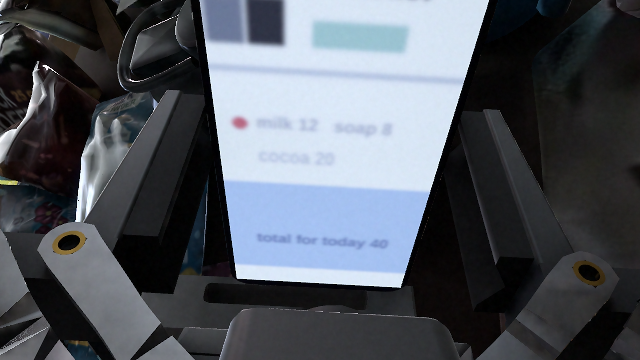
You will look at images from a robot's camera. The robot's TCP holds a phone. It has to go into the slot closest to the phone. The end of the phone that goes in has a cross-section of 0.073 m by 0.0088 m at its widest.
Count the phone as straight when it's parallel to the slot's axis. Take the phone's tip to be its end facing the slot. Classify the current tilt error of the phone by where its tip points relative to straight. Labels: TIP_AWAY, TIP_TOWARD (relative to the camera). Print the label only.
TIP_AWAY

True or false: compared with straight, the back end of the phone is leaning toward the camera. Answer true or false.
true

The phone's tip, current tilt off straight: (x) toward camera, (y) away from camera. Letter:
y

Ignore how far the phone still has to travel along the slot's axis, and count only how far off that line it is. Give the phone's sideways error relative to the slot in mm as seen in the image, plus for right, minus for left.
+14 mm

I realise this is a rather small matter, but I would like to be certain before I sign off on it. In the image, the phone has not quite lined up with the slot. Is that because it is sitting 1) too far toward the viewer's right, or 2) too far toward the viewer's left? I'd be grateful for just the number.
1

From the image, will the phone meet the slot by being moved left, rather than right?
Yes

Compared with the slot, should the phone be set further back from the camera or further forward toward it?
Further back

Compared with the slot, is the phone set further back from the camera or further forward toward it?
Further forward

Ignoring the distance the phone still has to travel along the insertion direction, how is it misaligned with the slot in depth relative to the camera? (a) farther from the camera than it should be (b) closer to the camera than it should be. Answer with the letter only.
b
